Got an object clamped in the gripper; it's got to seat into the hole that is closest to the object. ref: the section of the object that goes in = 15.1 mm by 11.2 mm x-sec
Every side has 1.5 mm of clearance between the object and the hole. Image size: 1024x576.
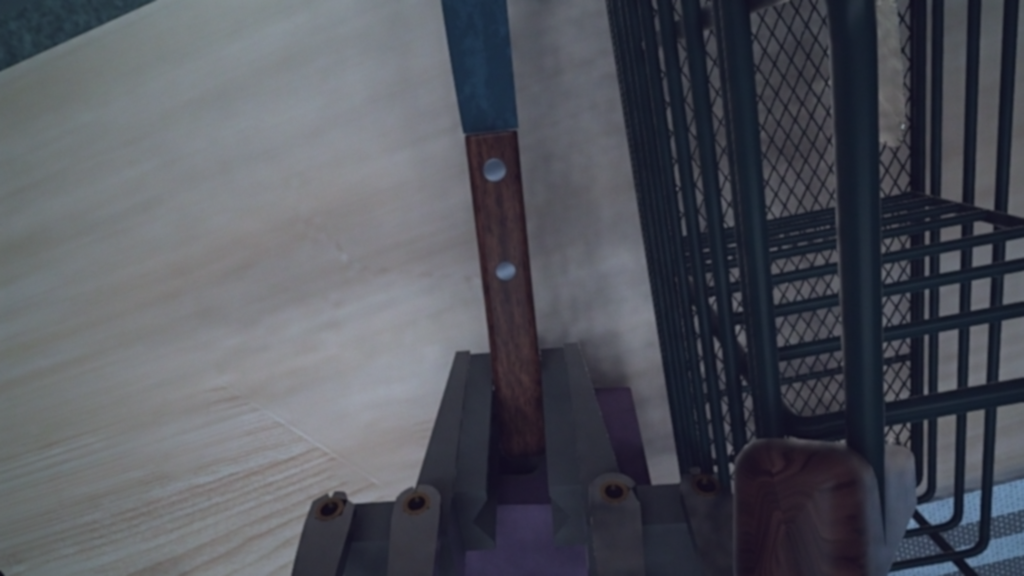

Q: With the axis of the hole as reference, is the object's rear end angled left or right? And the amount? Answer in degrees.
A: Left, 1°
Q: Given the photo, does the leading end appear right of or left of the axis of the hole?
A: Right
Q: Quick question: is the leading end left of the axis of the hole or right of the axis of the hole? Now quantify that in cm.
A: Right, 0.53 cm
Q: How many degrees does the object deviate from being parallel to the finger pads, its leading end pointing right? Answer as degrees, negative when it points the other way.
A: 0
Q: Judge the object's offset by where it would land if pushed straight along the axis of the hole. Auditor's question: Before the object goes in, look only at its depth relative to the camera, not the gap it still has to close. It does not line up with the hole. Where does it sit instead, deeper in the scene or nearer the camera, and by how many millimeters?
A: Deeper in the scene, 2.3 mm
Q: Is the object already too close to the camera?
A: No
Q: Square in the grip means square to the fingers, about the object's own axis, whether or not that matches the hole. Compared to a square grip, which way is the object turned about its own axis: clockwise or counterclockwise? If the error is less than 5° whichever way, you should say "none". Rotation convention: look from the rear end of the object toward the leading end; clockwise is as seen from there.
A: none
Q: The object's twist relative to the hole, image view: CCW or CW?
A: CCW
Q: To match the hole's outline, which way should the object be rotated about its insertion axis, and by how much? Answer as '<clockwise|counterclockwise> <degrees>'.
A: clockwise 7
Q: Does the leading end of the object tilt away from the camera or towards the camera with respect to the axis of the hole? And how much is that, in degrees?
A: Away, 2°
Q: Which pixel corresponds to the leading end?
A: [525, 452]
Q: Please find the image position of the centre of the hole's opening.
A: [509, 460]
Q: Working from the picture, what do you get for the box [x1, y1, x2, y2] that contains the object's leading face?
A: [504, 442, 547, 462]
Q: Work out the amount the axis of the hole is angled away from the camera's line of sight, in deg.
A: 55°
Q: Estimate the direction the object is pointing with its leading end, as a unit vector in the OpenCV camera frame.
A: [0.10, 0.94, 0.34]
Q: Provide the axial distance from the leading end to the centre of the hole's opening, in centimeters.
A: 0.09 cm
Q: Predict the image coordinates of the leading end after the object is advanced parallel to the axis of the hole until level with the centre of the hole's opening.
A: [525, 454]
